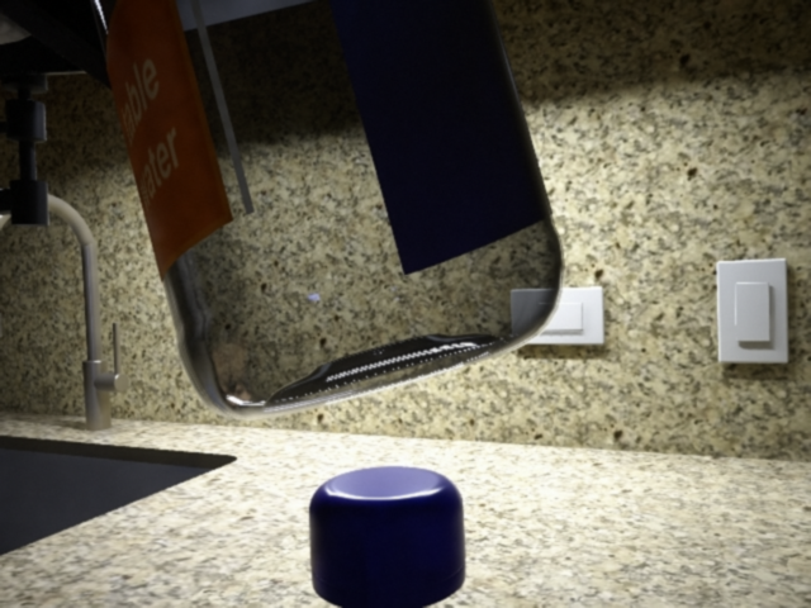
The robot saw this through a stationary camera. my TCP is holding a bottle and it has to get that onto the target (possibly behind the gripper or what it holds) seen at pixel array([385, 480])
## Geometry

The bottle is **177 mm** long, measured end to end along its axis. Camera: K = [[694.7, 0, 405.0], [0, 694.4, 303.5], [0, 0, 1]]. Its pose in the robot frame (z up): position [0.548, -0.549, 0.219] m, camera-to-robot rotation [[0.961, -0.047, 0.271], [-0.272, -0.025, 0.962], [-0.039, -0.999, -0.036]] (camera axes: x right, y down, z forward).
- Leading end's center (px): (385, 381)
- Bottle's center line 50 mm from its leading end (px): (313, 110)
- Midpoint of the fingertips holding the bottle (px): (325, 19)
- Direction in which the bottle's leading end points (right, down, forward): [0.26, 0.96, -0.05]
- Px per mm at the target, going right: 5.0
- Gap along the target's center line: 0.0222 m
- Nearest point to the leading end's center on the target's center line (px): (380, 369)
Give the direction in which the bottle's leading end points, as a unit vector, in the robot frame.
[0.19, -0.14, -0.97]
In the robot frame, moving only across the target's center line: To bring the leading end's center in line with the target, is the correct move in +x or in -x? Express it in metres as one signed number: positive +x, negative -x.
0.0029
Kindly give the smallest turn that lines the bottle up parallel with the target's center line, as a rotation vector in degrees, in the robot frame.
[8, 11, 0]
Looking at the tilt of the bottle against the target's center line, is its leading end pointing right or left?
Right
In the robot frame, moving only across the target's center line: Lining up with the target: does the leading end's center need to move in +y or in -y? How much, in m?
+y, 0.0157 m
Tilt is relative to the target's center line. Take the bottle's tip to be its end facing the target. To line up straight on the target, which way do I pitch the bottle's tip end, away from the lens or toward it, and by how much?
Away from the lens, 5°
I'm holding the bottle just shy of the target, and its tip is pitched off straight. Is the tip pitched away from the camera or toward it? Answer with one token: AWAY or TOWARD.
TOWARD
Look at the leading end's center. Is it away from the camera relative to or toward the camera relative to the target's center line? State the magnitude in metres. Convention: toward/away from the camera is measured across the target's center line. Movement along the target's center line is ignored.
Toward, 0.0160 m
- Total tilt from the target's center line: 14 degrees
